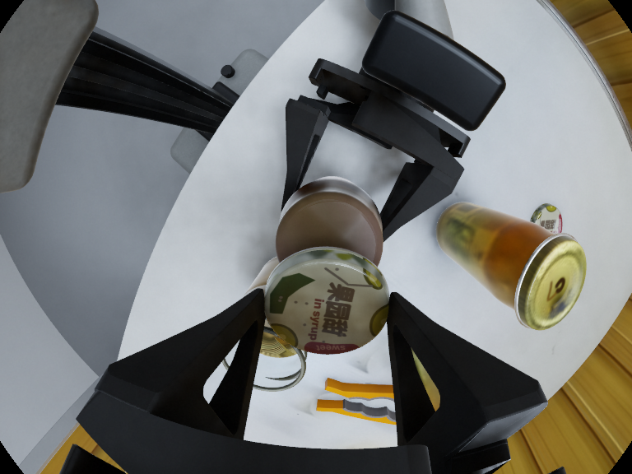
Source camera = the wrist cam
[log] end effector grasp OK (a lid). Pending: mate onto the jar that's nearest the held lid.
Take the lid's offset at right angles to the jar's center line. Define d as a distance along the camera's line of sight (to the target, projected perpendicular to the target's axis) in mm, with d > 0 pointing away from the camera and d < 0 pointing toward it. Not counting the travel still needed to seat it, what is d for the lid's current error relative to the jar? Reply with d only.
23
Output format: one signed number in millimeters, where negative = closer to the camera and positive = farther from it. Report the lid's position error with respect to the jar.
23
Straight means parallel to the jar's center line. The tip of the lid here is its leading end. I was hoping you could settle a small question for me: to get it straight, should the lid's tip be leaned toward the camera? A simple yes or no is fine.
No
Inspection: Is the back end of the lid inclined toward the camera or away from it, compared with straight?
The back end is inclined 8.9° away from the camera.
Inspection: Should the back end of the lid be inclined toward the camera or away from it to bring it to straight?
The back end should be inclined 8.9° toward the camera.
